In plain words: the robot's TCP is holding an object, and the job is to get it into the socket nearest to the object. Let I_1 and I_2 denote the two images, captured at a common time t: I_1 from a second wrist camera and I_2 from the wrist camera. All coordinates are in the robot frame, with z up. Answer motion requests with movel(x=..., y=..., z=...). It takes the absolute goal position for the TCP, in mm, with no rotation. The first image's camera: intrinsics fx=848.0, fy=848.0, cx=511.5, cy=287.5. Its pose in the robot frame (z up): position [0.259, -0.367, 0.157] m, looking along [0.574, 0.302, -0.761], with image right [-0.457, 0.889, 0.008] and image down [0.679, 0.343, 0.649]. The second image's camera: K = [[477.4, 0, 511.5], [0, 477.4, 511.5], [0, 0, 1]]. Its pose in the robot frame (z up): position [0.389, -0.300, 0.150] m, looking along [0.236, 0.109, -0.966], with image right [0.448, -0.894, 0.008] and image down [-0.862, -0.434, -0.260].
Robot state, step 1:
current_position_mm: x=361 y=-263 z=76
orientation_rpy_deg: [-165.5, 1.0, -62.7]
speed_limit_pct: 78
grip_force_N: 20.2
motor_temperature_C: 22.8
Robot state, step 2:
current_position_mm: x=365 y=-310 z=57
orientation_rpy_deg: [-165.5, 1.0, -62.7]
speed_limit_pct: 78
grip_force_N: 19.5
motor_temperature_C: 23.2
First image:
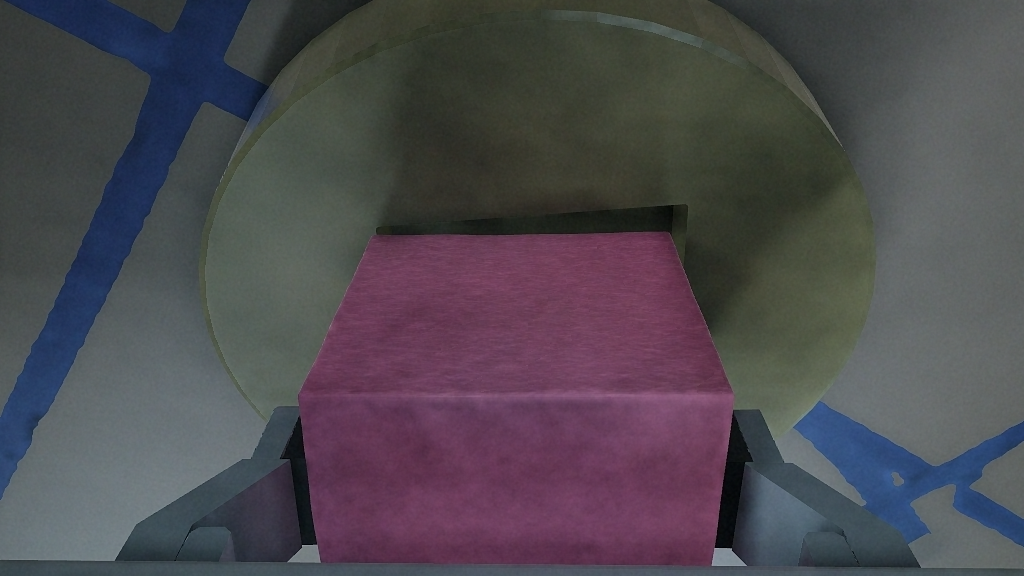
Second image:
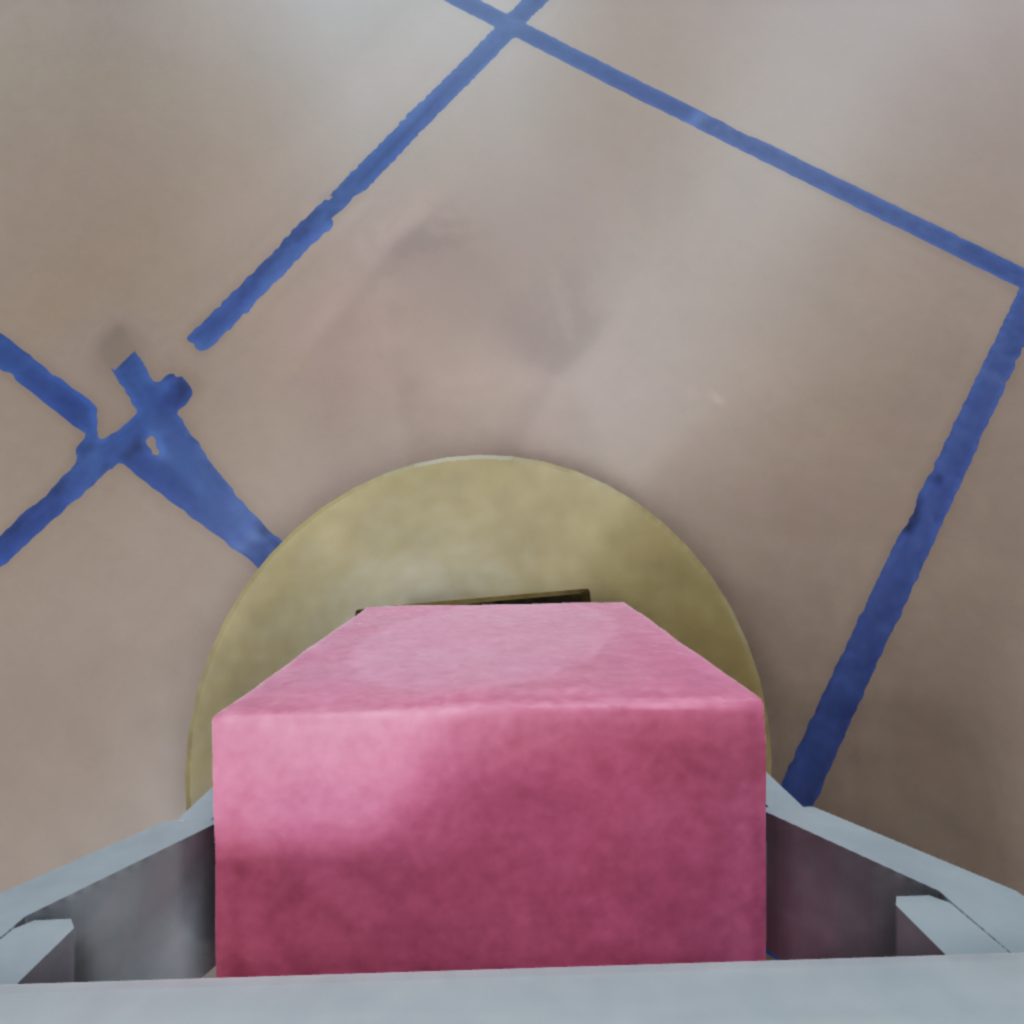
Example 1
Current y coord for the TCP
-310 mm
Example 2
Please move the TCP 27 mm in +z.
movel(x=365, y=-310, z=84)
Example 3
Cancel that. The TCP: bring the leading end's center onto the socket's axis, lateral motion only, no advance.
movel(x=363, y=-306, z=57)
